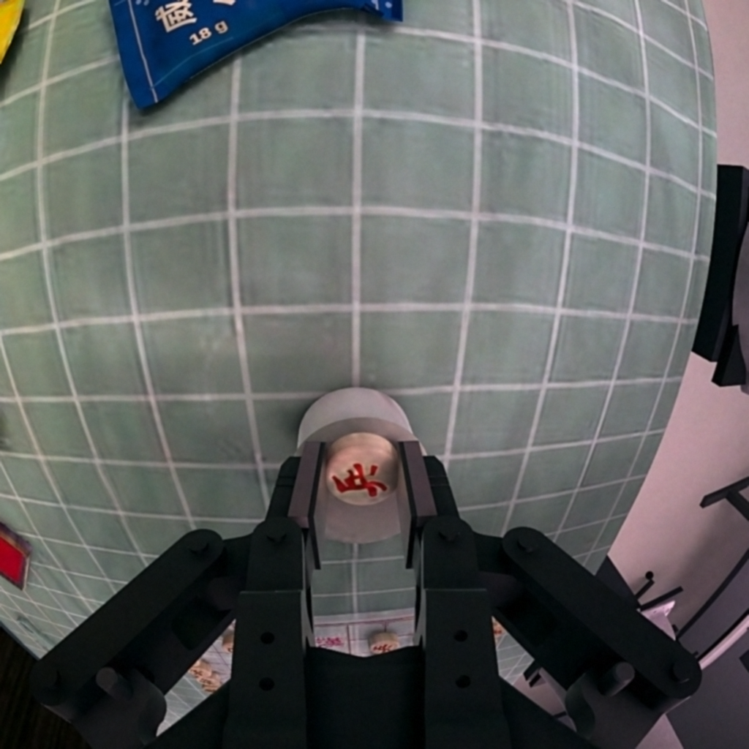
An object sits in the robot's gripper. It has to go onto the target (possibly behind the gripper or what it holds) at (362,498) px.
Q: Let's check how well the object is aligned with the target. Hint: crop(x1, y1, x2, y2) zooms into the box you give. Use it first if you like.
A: crop(230, 280, 600, 650)
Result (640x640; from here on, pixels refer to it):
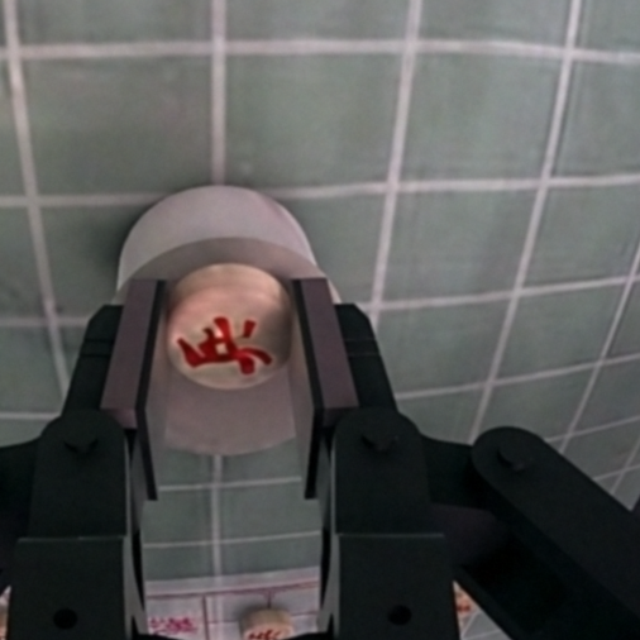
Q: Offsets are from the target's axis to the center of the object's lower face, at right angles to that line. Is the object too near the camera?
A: Yes
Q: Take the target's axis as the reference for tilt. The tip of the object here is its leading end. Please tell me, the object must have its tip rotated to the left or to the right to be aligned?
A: To the left.
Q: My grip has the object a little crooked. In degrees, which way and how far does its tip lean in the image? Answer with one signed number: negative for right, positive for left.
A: -4.8°
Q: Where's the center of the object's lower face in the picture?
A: (229, 312)
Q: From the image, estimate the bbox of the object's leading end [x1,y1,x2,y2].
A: [166, 260, 291, 358]
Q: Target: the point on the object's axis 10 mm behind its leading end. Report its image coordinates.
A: (229, 345)
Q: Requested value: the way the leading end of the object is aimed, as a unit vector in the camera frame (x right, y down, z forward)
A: [-0.03, -0.42, 0.91]
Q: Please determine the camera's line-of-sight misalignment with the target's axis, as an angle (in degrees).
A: 43.1°
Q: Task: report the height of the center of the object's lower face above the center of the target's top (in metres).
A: 0.0017 m
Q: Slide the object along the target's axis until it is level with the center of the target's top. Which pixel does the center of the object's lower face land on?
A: (228, 307)
